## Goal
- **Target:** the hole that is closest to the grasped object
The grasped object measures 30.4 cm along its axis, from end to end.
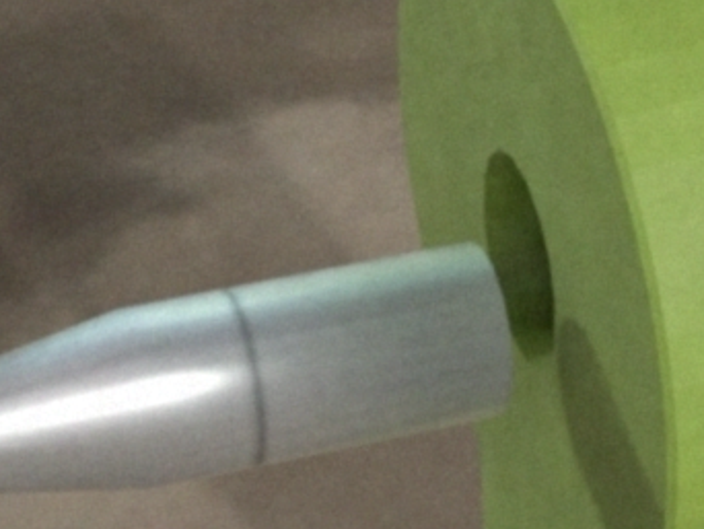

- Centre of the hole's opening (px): (518, 259)
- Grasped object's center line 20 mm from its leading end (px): (252, 380)
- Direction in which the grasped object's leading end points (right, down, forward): [0.95, -0.21, 0.24]
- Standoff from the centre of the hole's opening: 5 mm
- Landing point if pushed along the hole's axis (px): (548, 313)

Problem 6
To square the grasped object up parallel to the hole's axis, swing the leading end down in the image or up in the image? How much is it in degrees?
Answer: 1° up

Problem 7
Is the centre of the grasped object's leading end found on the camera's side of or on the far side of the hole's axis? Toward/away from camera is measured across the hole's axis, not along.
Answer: Camera's side

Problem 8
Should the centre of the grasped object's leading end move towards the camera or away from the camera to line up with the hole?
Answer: Away
